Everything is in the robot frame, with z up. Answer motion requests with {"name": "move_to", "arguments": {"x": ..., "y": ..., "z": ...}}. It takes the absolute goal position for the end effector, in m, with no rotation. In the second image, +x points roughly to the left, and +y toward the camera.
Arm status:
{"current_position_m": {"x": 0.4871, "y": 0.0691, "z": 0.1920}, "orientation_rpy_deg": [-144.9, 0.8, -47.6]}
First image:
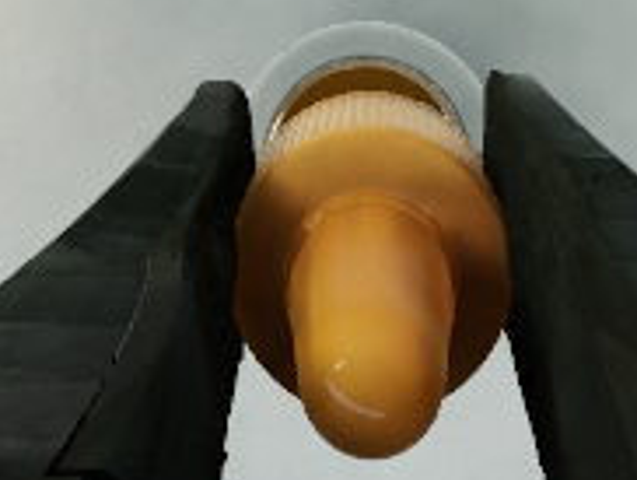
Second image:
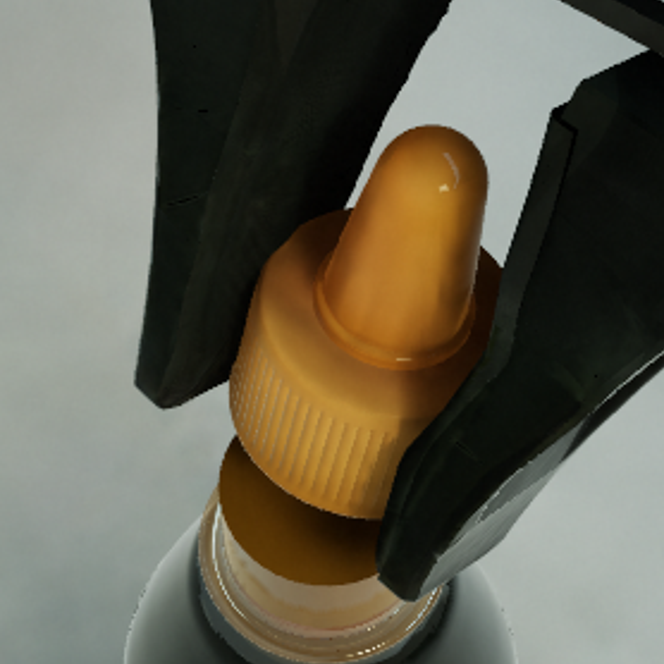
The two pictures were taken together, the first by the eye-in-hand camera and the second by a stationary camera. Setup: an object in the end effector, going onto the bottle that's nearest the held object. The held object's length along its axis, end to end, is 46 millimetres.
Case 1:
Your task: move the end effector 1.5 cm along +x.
{"name": "move_to", "arguments": {"x": 0.5021, "y": 0.0691, "z": 0.1920}}
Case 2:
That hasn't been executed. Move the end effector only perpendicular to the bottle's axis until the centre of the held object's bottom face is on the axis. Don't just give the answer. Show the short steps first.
Now at {"x": 0.4871, "y": 0.0691, "z": 0.1920}
Move by {"x": 0.0046, "y": 0.0048, "z": 0.0000}
x: 0.4871 + 0.0046 = 0.4917
y: 0.0691 + 0.0048 = 0.0739
z: 0.1920 + 0.0000 = 0.1920
=> {"name": "move_to", "arguments": {"x": 0.4917, "y": 0.0739, "z": 0.1920}}
